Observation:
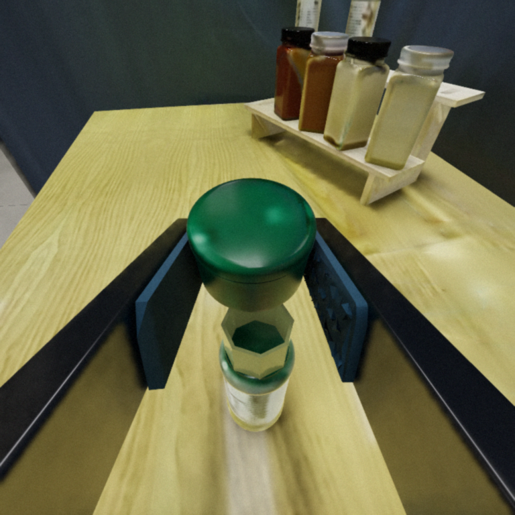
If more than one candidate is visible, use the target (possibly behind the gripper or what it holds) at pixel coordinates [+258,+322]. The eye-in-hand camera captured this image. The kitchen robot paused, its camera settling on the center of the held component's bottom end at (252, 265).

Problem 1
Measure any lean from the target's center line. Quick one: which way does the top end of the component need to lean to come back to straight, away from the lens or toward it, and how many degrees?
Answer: Away from the lens, 9°
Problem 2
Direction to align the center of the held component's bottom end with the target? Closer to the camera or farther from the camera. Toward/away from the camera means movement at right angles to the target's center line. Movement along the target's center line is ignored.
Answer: Closer
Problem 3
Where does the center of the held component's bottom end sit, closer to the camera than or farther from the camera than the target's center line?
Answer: Farther
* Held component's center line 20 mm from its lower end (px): (251, 224)
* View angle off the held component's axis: 34 degrees
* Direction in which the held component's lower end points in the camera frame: [-0.01, 0.58, 0.81]
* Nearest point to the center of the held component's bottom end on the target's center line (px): (259, 277)
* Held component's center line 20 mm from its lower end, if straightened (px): (251, 217)
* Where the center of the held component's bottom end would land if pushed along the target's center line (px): (252, 310)
